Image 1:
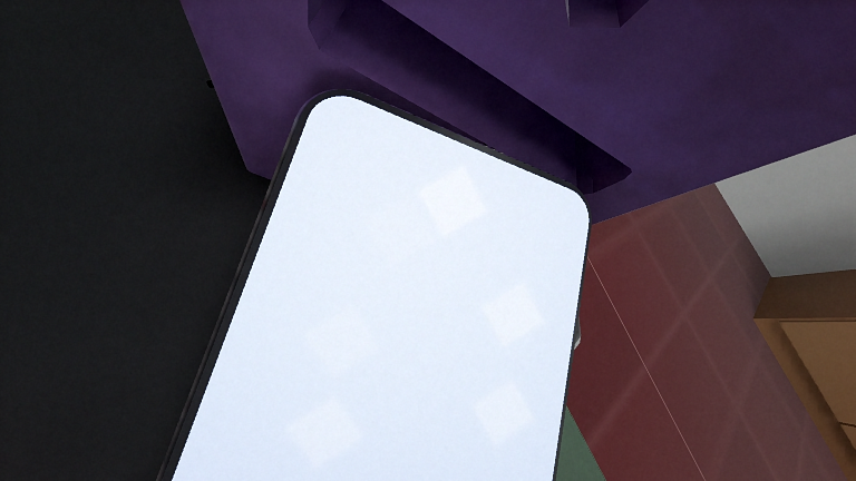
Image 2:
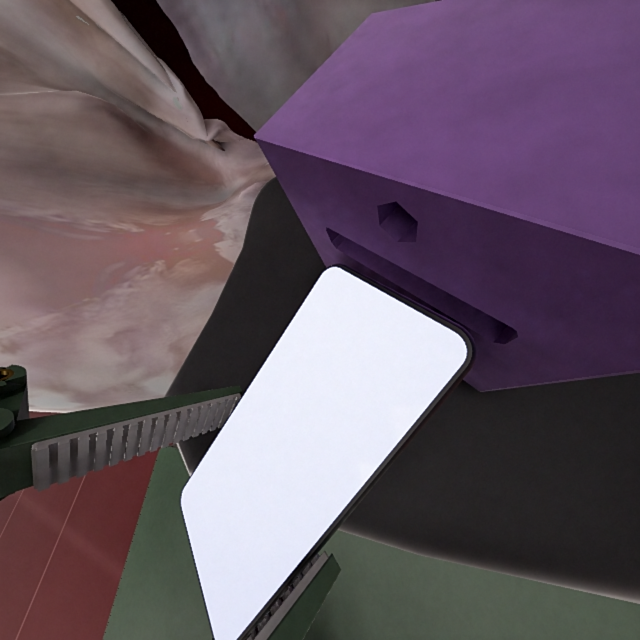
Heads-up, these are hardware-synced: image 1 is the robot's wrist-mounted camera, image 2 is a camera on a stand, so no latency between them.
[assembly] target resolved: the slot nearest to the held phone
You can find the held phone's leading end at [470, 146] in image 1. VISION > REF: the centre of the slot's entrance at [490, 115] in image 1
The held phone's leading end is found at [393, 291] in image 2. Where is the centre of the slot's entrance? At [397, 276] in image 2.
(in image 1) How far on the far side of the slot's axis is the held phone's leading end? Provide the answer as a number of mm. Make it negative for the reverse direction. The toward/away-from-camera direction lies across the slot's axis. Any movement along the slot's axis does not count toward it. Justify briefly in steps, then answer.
Image 1: leading end at [470, 146], slot at [490, 115]
Image 2: leading end at [393, 291], slot at [397, 276]
Let g be the gap along the axis, d the offset away from image 1's camera, and s the offset to the right in image 1
s ≈ -3.2 mm
In image 1 it looks 6.7 mm out along the axis: 0.63 g + 0.78 d + 0.03 s = 6.7
In image 2 it looks 5.2 mm out along the axis: 0.92 g + 0.26 d - 0.31 s = 5.2
Solving: g = 2.7 mm, d = 6.5 mm
Final answer: 6.5
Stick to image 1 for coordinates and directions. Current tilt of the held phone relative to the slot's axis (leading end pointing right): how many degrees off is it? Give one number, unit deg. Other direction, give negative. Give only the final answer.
4
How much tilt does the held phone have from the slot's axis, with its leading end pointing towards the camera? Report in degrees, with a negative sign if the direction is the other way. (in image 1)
13
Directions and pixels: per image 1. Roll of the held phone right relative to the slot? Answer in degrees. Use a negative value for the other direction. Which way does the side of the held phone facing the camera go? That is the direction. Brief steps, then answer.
Across its leading end, its midline runs from [339, 90] to [572, 189]
Matched to the slot, that would run from [339, 82] to [564, 192]
So it's rolled about 5° left
Final answer: -5
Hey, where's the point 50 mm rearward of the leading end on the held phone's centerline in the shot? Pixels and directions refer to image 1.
[417, 369]
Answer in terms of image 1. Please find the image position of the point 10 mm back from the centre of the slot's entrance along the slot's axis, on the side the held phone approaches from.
[485, 151]
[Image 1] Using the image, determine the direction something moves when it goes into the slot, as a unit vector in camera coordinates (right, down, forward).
[0.20, -0.90, 0.39]
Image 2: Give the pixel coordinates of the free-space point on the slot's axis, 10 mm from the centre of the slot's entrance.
[379, 296]
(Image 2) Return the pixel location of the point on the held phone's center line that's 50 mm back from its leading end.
[324, 389]
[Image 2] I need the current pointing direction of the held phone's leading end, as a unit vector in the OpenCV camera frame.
[0.55, -0.82, -0.14]
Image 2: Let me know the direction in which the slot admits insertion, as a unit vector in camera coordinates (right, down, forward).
[0.68, -0.73, 0.03]
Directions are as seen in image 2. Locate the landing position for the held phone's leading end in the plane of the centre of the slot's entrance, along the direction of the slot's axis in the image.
[398, 286]
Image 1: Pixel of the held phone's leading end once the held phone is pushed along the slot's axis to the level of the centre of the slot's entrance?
[472, 137]
